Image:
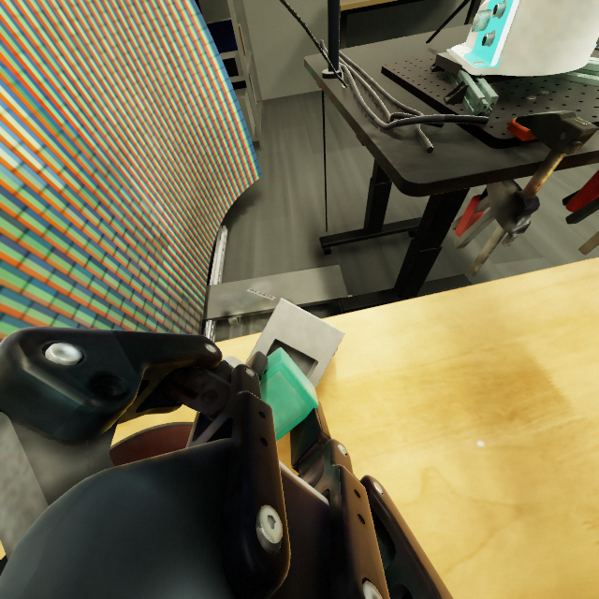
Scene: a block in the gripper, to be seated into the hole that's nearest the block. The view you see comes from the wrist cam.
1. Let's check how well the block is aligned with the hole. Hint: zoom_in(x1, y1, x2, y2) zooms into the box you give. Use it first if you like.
zoom_in(220, 310, 350, 440)
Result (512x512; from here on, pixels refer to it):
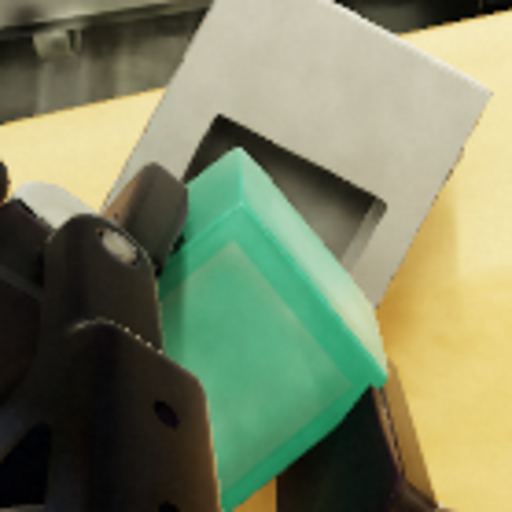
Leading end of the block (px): (227, 287)
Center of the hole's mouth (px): (259, 238)
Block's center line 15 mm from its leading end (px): (223, 328)
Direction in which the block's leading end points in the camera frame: [-0.05, -0.05, 1.00]
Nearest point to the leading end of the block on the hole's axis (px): (253, 298)
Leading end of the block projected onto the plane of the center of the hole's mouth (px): (238, 228)
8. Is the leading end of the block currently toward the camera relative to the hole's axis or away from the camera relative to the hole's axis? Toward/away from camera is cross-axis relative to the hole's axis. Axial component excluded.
Toward
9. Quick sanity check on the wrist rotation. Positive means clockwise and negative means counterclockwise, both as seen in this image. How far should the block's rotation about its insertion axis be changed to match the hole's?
-23°
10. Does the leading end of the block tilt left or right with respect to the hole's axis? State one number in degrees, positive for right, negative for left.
-2
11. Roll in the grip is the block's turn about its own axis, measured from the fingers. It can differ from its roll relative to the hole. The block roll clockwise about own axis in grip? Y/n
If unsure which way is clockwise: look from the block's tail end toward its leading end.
Yes
